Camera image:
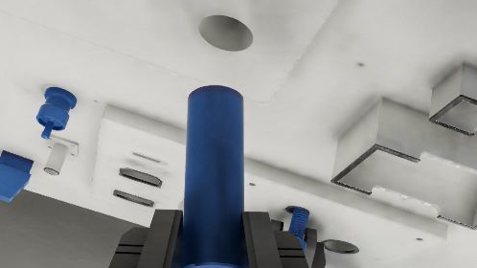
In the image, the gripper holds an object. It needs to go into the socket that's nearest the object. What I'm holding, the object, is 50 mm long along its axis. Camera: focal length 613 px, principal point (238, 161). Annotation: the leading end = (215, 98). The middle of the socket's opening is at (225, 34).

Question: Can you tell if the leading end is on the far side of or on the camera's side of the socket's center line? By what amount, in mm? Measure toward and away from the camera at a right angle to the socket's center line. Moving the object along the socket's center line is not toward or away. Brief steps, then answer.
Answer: Leading end at (215, 98), socket at (225, 34)
Gap along the axis ≈ 22.6 mm
Pushed straight in, it lands at (233, 35)
Its miss has a component of 1.1 px towards the camera
Scale that way ≈ 1.97 px/mm
Offset = 1.1 / 1.97 = 0.6 mm
=> Camera's side, 0.6 mm

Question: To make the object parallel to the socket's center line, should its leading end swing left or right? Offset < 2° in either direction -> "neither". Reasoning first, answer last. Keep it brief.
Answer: Leading end at (215, 98)
30 mm back along its center line: (213, 197)
If it were straight, that would be at (188, 193)
The difference has a component of 25.1 px right
At about 3.77 px/mm, that's 25.1 / 3.77 = 6.7 mm
Its back end leans asin(6.7 / 30) = 13° that way, so its leading end points left
=> Right

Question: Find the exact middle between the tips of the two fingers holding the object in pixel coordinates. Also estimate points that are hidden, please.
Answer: (210, 257)

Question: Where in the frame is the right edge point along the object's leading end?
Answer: (243, 101)

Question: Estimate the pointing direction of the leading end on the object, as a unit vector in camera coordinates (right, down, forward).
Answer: [0.00, -0.92, 0.40]

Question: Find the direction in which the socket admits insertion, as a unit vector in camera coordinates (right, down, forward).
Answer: [0.22, -0.88, 0.42]

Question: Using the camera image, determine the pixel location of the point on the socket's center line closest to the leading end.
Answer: (207, 97)

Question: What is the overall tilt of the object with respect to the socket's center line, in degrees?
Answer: 13°
